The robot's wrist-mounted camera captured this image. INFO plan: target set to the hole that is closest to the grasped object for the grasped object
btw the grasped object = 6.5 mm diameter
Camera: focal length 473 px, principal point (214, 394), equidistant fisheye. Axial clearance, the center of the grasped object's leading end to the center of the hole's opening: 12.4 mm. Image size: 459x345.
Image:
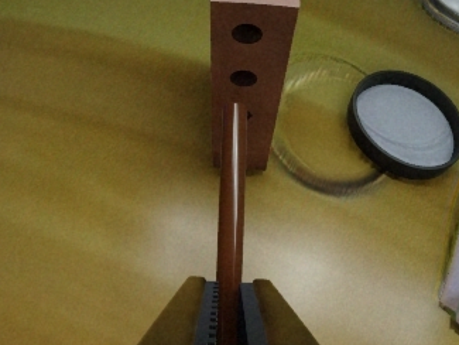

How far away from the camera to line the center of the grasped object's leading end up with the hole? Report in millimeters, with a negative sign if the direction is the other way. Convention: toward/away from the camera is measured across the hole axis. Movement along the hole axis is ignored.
+2.6
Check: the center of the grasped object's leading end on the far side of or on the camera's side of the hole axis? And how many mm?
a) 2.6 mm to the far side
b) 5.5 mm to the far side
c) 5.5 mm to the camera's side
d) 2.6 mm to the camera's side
d
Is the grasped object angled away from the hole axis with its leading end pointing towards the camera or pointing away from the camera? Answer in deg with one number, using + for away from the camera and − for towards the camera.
-8
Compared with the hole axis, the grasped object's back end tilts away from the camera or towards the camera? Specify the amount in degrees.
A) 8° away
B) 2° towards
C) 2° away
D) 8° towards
A
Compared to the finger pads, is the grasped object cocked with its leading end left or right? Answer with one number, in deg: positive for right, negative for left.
0
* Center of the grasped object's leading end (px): (235, 106)
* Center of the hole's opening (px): (243, 78)
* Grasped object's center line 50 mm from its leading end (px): (228, 288)
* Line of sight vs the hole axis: 50°
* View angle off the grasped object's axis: 61°
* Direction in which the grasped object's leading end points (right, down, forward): [0.04, -0.99, -0.11]
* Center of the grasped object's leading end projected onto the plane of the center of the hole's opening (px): (236, 72)
